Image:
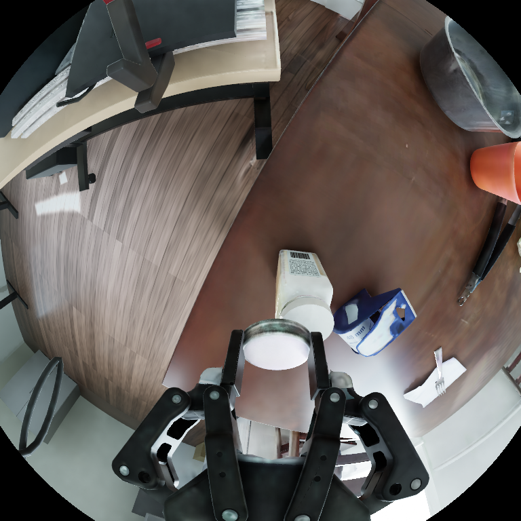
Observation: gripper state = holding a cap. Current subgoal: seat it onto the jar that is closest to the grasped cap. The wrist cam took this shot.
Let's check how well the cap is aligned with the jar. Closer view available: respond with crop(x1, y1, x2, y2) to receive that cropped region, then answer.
crop(150, 240, 370, 460)
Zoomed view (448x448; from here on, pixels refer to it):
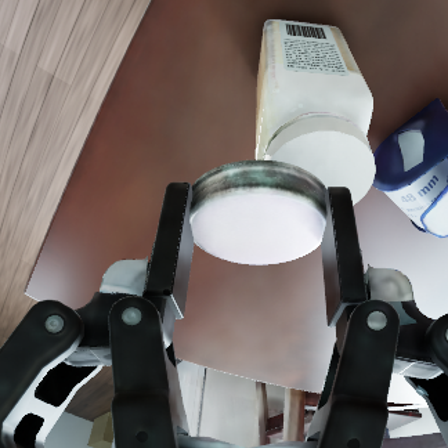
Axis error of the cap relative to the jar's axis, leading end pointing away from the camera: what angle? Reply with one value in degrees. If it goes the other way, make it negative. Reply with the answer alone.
-11
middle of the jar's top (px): [320, 177]
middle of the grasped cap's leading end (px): [258, 204]
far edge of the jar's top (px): [321, 217]
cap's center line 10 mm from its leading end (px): [257, 231]
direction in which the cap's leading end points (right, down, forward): [0.08, -0.53, 0.84]
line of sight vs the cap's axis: 54°
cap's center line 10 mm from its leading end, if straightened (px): [258, 227]
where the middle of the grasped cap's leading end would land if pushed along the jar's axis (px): [258, 178]
